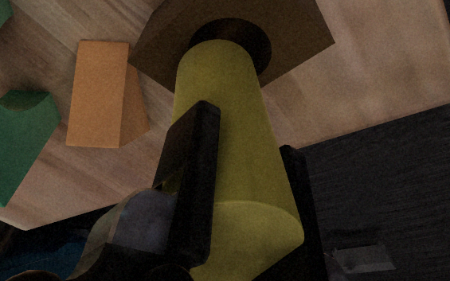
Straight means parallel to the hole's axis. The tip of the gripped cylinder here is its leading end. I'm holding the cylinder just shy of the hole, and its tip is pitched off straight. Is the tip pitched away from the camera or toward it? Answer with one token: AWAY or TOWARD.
AWAY
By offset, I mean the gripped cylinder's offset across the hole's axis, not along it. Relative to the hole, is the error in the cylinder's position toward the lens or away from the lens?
Away from the lens
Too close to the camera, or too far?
Too far.
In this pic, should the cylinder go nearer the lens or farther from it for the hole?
Nearer
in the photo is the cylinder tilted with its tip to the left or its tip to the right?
left
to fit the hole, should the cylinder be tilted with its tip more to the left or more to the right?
right
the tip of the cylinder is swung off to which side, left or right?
left
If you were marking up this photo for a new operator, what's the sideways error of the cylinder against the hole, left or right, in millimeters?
Left, 6 mm
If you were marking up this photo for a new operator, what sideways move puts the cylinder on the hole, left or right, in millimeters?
Right, 6 mm
